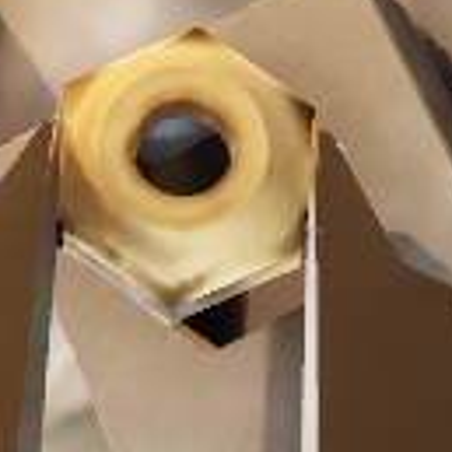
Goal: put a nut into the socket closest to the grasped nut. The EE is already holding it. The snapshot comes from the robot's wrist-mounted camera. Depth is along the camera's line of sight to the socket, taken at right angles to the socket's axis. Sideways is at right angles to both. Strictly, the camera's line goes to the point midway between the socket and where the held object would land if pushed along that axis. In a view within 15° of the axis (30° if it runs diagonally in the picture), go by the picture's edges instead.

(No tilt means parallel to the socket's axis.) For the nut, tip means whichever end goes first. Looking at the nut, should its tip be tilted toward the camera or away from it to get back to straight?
toward
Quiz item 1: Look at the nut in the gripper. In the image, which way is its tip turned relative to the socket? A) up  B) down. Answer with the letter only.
B
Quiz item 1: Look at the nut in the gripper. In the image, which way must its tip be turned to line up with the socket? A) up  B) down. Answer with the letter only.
A
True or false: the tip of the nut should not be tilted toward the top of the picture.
False
